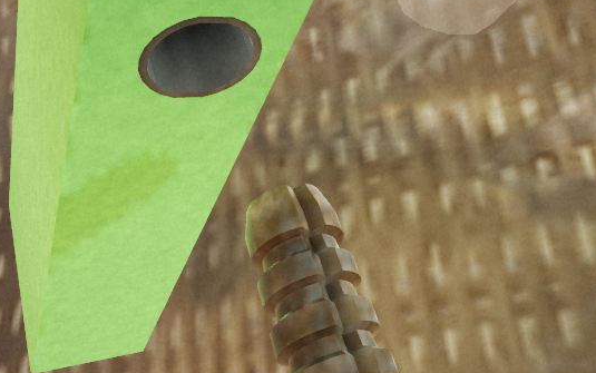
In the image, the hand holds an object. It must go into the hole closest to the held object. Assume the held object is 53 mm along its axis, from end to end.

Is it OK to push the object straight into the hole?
Not yet. Swing the object's tail end 3° away from the camera, pivoting on its leading end. Shift the object 0.0031 m left and 0.0084 m toward the camera. Then slide it straight in.

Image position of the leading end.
[282, 201]

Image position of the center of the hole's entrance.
[201, 59]

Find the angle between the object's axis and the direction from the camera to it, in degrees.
62

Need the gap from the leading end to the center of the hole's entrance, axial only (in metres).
0.0124

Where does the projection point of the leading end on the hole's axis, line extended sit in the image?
[236, 172]

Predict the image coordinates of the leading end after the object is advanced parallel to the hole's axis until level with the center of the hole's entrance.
[247, 98]
